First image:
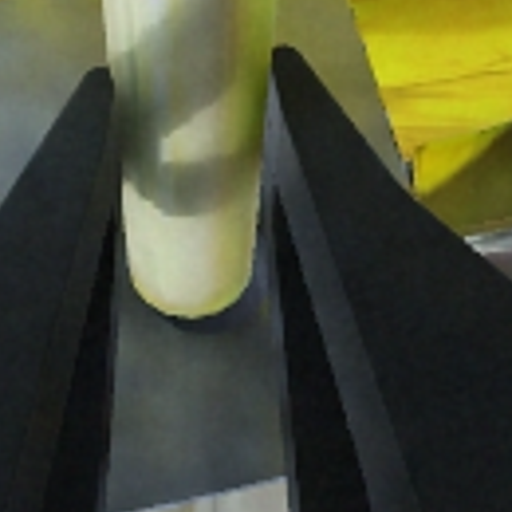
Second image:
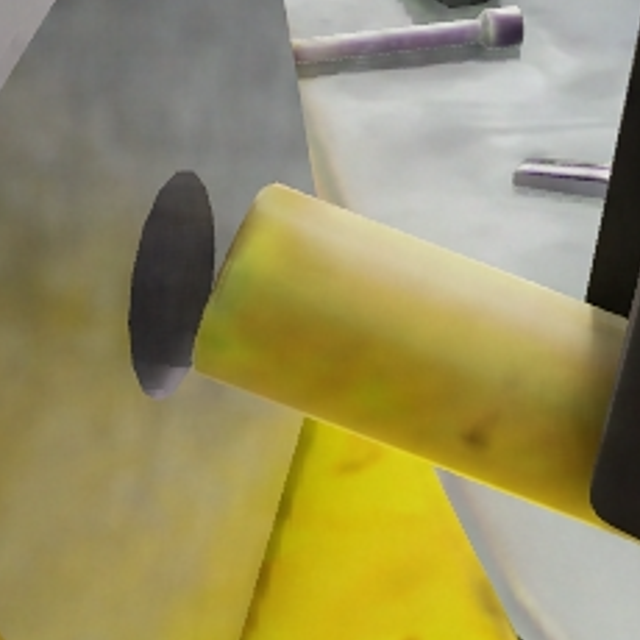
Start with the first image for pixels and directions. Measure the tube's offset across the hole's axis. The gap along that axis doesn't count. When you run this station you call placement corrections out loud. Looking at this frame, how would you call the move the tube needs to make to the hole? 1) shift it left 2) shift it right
2

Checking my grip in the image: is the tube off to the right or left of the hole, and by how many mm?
Left, 2.1 mm

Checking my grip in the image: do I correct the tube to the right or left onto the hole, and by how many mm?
Right, 2.1 mm

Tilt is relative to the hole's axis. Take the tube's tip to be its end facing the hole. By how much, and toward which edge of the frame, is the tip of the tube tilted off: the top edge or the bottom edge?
18° toward the bottom edge

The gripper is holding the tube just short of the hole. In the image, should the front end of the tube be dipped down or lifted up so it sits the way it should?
up
